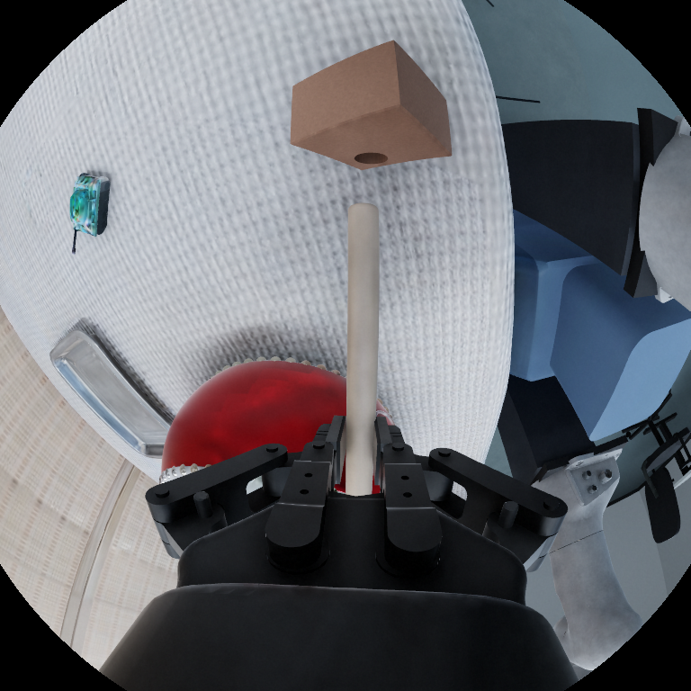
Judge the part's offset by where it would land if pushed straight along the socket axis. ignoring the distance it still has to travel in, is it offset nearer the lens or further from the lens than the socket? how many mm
further from the lens, 4 mm

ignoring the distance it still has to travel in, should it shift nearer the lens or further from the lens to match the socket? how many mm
nearer the lens, 4 mm

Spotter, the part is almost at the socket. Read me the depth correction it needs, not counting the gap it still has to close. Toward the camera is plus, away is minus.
+4 mm

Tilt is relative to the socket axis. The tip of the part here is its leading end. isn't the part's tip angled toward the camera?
no

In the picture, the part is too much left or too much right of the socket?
Too much left

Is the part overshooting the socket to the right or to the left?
left
